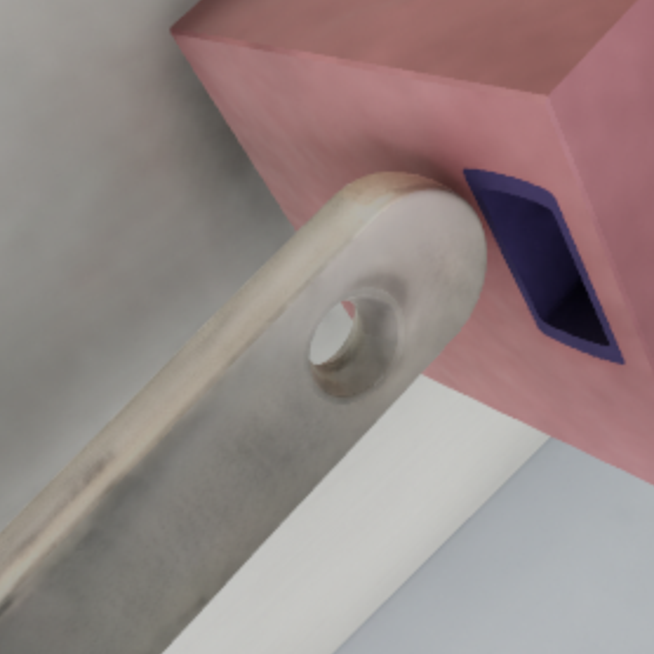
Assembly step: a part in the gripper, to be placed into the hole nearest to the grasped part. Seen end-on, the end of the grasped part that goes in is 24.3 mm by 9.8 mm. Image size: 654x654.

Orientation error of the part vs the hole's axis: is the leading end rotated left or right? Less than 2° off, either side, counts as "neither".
neither
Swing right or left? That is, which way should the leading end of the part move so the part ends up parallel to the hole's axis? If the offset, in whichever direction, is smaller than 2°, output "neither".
neither
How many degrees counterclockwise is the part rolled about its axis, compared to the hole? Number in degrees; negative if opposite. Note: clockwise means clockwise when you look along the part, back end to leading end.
1.1
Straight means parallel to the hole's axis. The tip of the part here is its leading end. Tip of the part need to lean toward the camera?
No
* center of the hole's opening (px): [545, 269]
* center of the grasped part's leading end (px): [457, 203]
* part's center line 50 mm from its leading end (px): [183, 490]
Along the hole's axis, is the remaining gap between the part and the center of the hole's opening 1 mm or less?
yes
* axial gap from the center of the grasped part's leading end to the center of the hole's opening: 0.0008 m
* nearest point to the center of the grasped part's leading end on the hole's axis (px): [542, 273]
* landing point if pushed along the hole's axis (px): [461, 199]
